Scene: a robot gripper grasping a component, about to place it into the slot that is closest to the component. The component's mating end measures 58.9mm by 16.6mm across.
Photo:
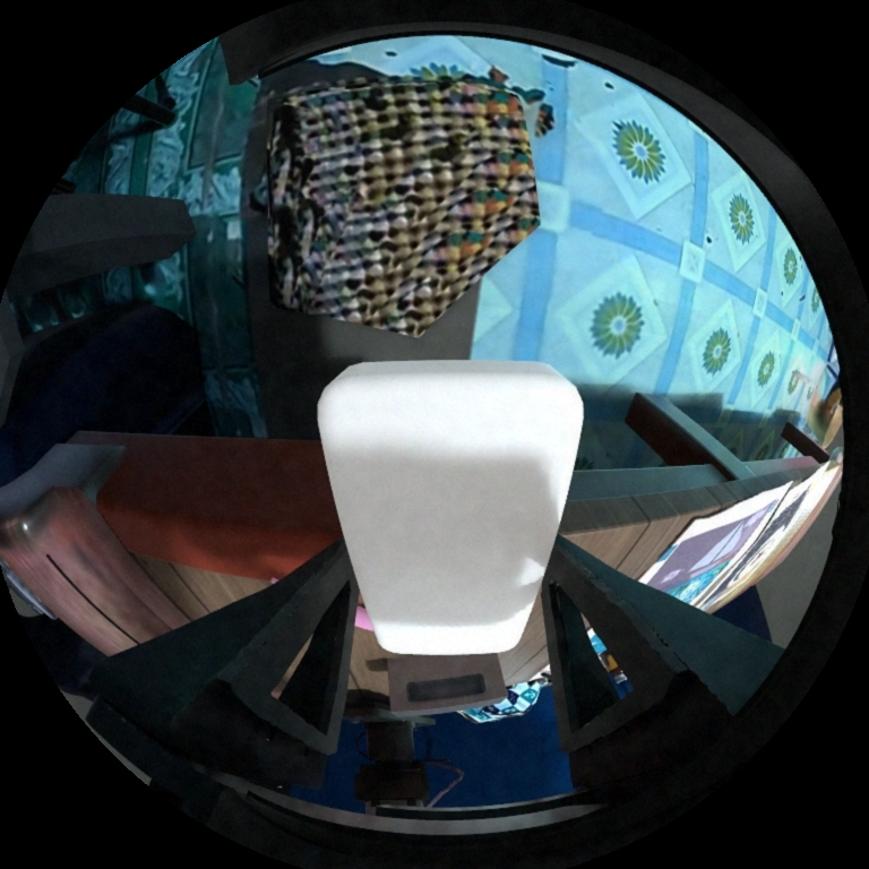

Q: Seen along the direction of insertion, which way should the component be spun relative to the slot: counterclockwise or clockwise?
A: It should be spun counterclockwise.
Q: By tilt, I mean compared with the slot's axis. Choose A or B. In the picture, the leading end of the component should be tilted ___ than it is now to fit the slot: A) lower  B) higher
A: B
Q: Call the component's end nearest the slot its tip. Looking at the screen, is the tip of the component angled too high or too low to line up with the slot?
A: Too low
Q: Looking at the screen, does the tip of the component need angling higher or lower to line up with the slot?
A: Higher
